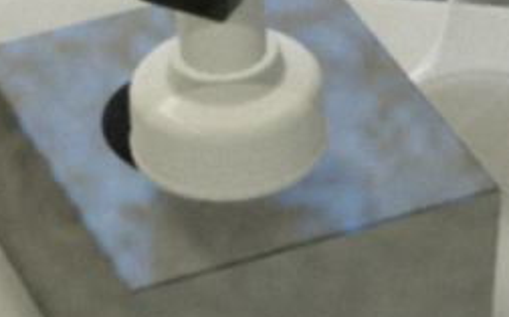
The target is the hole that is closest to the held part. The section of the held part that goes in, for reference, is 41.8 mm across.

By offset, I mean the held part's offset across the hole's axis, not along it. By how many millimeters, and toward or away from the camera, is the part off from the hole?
15.6 mm toward the camera.

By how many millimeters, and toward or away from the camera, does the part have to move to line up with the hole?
15.6 mm away from the camera.

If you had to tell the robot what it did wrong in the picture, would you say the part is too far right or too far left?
I'd say it's too far right.

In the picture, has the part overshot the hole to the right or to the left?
It has overshot to the right.

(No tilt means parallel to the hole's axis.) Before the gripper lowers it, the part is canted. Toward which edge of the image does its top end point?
Left

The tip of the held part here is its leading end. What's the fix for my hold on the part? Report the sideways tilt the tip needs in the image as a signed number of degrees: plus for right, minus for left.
-4°
